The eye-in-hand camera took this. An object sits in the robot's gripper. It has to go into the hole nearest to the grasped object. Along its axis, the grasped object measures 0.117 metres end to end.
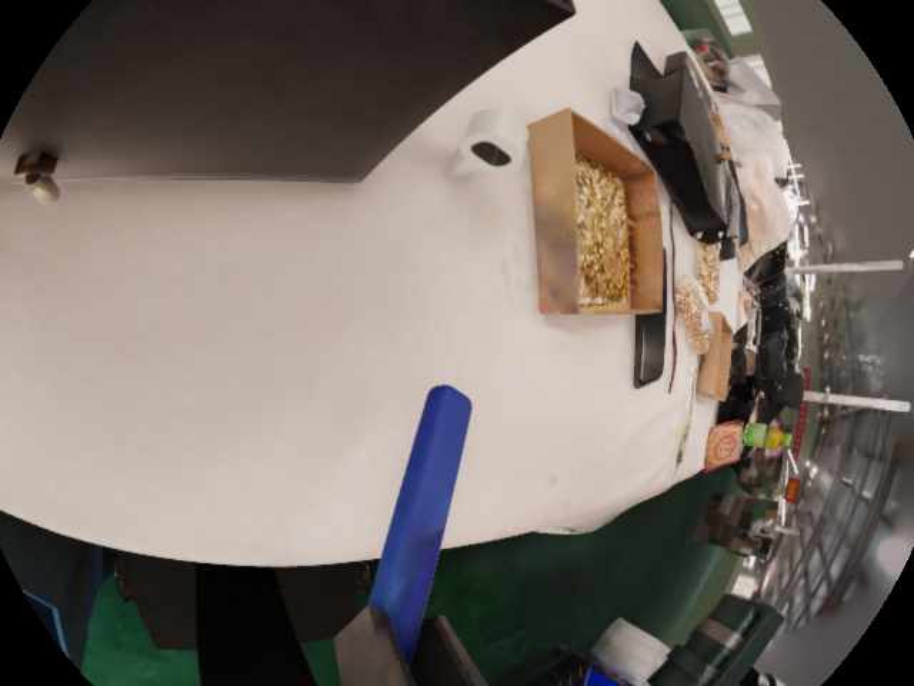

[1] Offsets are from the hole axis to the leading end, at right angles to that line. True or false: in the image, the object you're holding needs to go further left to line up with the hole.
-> True
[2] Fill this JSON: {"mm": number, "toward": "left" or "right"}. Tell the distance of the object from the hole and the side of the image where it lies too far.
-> {"mm": 11.9, "toward": "right"}
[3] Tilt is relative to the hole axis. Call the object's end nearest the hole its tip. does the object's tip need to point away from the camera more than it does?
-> no
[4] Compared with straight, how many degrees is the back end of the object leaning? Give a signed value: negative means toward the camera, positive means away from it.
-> -29°
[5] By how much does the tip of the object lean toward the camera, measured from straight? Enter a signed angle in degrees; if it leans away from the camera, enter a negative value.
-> -29°
